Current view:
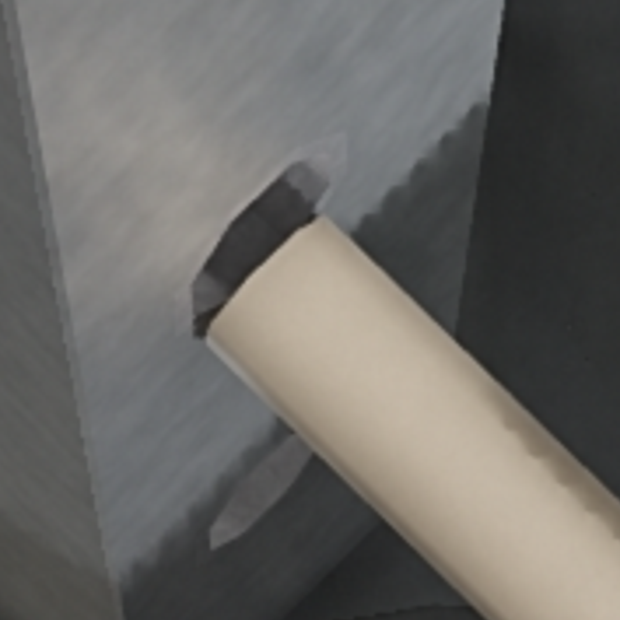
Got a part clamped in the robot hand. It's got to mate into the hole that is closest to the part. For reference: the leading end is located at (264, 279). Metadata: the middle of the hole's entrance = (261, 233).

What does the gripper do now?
Swing the part's rear end 2.6° toward the top of the picture and 7.7° to the near side, pivoting on its leading end. Move the part 2.0 mm toward the top of the picture and 1.0 mm to the near side. Then push it straight in.
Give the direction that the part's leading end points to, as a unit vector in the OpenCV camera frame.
[-0.71, -0.70, 0.08]
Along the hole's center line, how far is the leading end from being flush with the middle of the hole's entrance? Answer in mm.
1.8 mm
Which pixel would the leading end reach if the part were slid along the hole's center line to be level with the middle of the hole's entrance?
(243, 260)
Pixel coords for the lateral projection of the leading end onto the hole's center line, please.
(282, 251)
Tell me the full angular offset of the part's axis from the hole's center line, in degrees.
8.1
